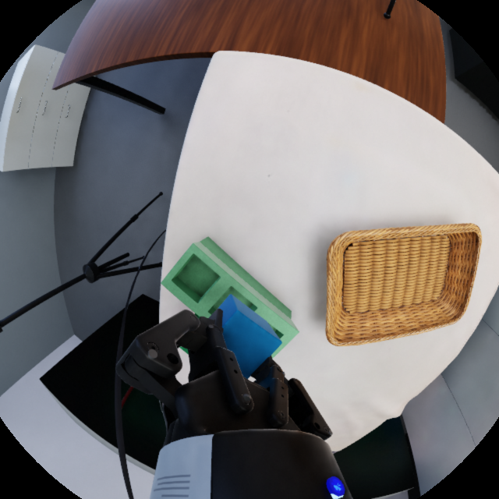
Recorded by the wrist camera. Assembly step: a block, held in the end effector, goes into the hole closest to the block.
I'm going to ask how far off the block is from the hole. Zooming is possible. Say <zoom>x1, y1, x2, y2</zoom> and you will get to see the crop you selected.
<zoom>170, 250, 320, 400</zoom>
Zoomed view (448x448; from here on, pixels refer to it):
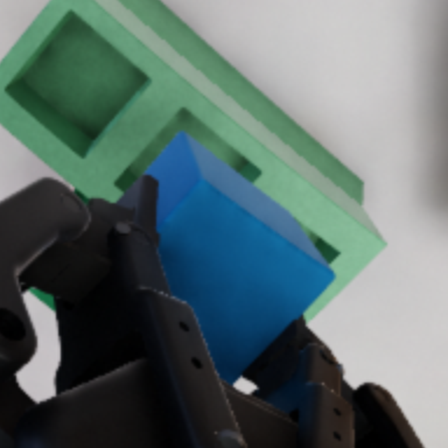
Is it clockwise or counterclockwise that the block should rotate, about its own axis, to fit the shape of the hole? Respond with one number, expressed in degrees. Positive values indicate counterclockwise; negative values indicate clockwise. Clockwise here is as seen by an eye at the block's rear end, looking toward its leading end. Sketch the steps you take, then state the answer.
Across its leading end, its midline runs from (142, 279) to (237, 172)
Matched to the hole, that would run from (141, 279) to (238, 172)
So it's rolled about 0°
Answer: 0
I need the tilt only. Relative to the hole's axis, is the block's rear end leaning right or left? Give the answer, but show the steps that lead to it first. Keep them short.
Leading end at (189, 227)
30 mm back along its center line: (201, 268)
If it were straight, that would be at (188, 270)
The difference has a component of 12.9 px right
At about 3.48 px/mm, that's 12.9 / 3.48 = 3.7 mm
Its rear end leans asin(3.7 / 30) = 7° that way, so its leading end points left
Answer: right
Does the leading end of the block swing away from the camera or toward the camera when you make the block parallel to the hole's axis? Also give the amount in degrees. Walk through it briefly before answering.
Leading end at (189, 227)
30 mm back along its center line: (201, 268)
If it were straight, that would be at (188, 270)
The difference has a component of 2.7 px toward the camera
At about 2.94 px/mm, that's 2.7 / 2.94 = 0.9 mm
Its rear end leans asin(0.9 / 30) = 2° that way, so its leading end points away from the camera
Answer: toward, 2 degrees
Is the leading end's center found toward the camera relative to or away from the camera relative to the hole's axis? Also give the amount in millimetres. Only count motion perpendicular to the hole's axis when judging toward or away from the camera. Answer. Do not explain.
toward, 14.4 mm
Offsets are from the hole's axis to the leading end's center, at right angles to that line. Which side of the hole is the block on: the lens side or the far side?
the lens side
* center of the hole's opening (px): (187, 178)
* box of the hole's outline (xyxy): [112, 105, 263, 245]
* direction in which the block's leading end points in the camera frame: [-0.19, -0.05, 0.98]
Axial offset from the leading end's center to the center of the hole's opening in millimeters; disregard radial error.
Unclear from this far: roughly 66 to 97 mm. A closer look would help.
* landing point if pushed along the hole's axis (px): (191, 150)
